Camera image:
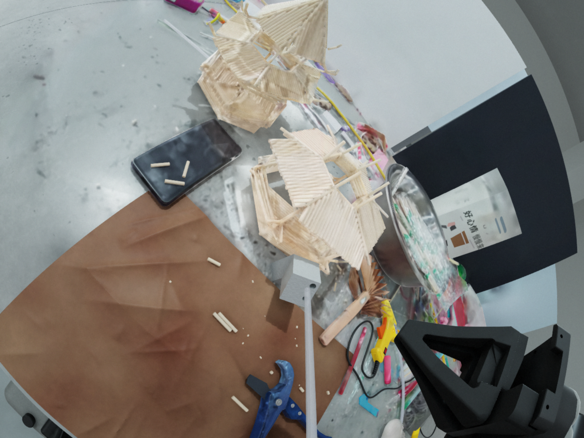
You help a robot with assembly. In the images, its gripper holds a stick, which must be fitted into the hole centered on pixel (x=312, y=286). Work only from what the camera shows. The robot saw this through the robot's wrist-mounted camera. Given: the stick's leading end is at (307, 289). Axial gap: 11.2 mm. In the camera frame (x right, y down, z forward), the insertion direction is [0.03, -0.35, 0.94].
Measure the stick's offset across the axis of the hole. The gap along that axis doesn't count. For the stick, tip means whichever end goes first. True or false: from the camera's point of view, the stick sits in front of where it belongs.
True
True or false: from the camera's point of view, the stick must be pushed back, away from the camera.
True
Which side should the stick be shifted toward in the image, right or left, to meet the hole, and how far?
Right, 7 mm
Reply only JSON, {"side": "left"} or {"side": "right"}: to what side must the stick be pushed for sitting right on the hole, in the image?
{"side": "right"}
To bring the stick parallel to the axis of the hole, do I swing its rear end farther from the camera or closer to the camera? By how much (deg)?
0 deg
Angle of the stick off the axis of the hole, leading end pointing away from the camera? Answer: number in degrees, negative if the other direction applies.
0
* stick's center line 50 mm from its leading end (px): (308, 319)
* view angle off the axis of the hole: 36 deg
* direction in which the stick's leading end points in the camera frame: [0.03, -0.35, 0.94]
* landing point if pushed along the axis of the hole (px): (306, 284)
